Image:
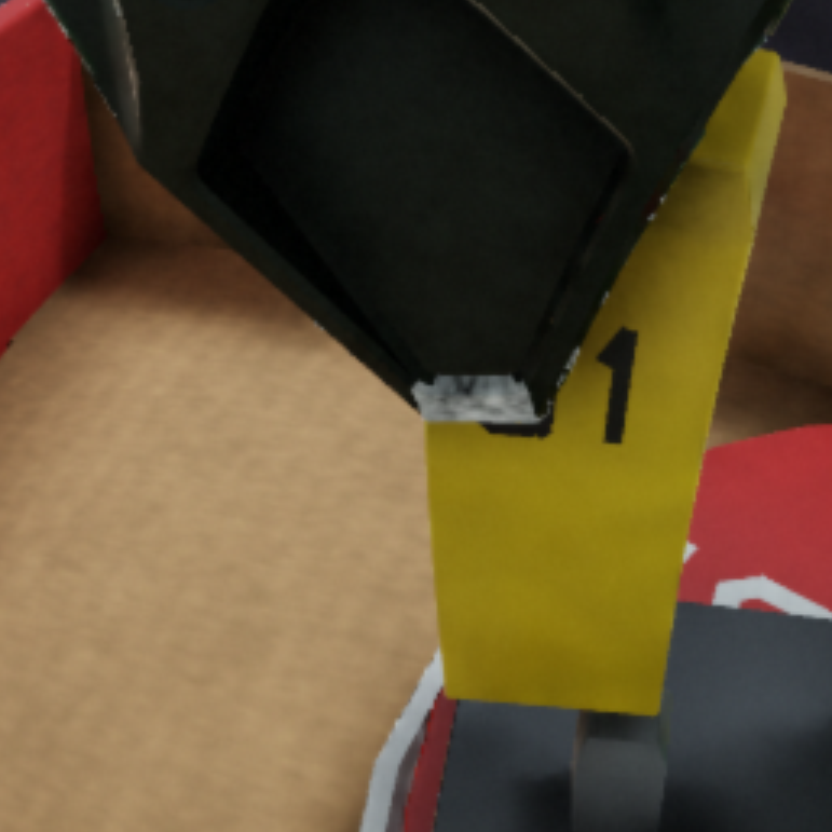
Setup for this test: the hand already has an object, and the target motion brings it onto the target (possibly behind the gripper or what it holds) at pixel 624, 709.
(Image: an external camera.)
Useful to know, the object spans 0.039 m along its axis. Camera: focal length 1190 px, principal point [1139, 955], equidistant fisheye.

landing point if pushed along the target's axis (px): [565, 652]
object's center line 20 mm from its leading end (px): [583, 393]
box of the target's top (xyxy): [577, 671, 670, 750]
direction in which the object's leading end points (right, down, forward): [-0.41, 0.38, 0.83]

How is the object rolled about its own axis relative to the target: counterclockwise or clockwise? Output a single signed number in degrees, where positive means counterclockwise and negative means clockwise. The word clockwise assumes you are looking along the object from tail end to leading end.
0

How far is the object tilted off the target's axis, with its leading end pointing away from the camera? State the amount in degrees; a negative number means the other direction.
1
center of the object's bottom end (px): [566, 621]

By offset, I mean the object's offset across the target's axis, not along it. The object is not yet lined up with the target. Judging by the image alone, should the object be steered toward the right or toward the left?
Toward the right
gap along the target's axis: 3.4 mm

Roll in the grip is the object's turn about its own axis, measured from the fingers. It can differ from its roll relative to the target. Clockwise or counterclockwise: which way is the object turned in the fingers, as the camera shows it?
counterclockwise

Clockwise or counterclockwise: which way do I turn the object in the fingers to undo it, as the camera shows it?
clockwise

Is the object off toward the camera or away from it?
away

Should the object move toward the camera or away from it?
toward

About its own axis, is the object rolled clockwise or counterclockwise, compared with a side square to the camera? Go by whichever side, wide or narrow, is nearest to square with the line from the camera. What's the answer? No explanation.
clockwise
